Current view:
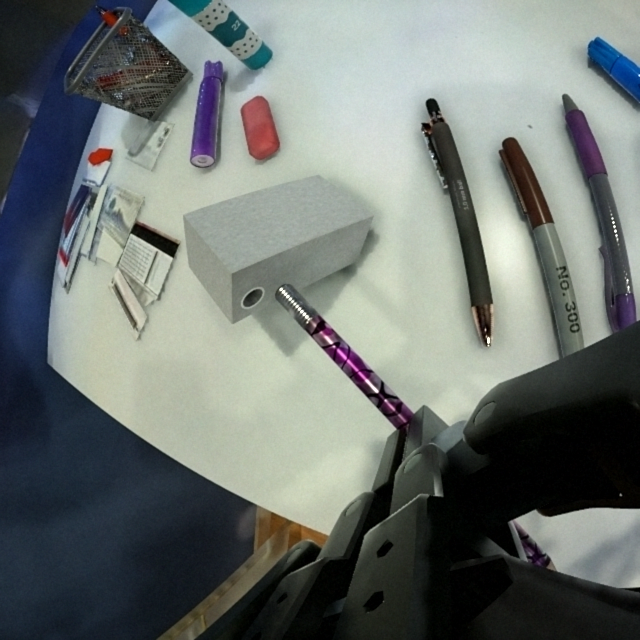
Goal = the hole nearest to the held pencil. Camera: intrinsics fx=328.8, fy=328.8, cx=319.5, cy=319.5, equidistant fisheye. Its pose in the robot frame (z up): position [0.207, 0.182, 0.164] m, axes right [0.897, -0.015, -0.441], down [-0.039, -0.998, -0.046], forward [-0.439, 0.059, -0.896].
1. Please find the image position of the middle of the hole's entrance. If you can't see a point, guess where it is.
(252, 298)
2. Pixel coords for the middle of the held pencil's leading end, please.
(282, 290)
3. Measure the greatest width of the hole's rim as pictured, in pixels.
24 px
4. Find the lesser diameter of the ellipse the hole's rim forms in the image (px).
12 px
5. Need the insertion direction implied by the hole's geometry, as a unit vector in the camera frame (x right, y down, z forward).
[-0.65, -0.68, 0.35]
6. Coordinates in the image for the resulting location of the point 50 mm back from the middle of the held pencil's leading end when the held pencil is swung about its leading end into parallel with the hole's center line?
(372, 385)
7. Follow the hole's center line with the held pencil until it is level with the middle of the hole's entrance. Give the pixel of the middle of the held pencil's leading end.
(270, 277)
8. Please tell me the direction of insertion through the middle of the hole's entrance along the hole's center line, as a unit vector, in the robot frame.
[-0.71, 0.70, 0.00]
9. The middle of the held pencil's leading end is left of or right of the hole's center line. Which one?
Right
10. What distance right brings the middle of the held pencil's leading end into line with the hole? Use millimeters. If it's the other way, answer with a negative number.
-10.8
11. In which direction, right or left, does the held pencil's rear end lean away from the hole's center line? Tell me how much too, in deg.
0 deg
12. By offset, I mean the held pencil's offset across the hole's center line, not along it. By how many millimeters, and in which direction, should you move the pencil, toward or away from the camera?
3.0 mm away from the camera
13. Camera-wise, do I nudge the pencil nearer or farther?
farther
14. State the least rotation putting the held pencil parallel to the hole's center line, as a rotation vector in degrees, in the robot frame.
[0, 0, 0]
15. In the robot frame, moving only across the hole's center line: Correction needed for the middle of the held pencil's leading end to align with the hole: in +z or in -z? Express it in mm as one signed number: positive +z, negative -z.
1.0
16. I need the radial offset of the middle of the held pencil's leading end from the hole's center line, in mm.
11.2 mm
